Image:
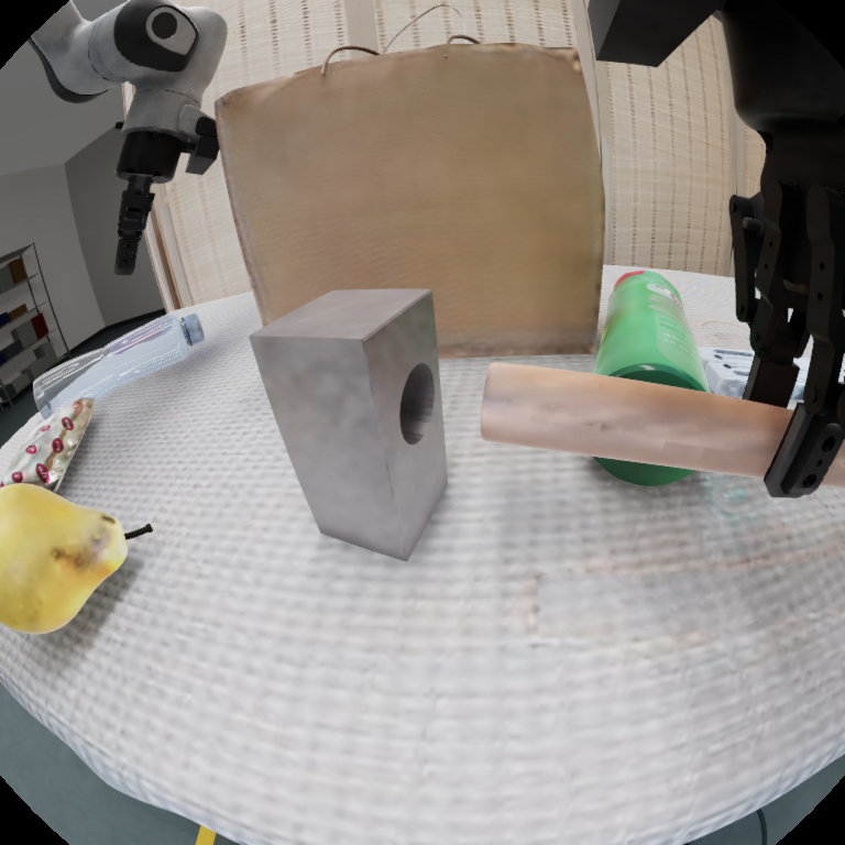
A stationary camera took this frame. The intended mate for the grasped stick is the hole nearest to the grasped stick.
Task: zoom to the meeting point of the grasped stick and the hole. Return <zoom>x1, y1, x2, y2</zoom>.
<zoom>395, 160, 845, 610</zoom>
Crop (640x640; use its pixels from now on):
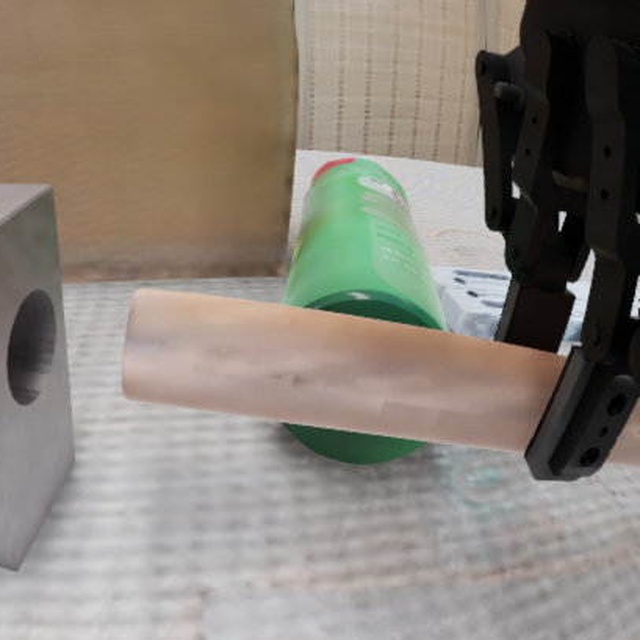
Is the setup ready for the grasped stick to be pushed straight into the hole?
No. Swing the grasped stick's tail end 7° toward the viewer, pivoting on its leading end. Move the grasped stick 5 mm toward the bottom of the picture and 8 mm toward the viewer. Then guide it straight in.
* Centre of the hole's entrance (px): [33, 347]
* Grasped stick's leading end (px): [129, 343]
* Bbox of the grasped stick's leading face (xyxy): [119, 287, 137, 398]
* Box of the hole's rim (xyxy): [7, 289, 55, 405]
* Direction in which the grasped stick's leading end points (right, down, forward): [-0.96, -0.13, 0.26]
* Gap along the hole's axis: 23 mm
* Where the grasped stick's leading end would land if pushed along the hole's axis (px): [47, 332]
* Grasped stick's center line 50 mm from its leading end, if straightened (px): [322, 371]
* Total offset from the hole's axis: 9 mm
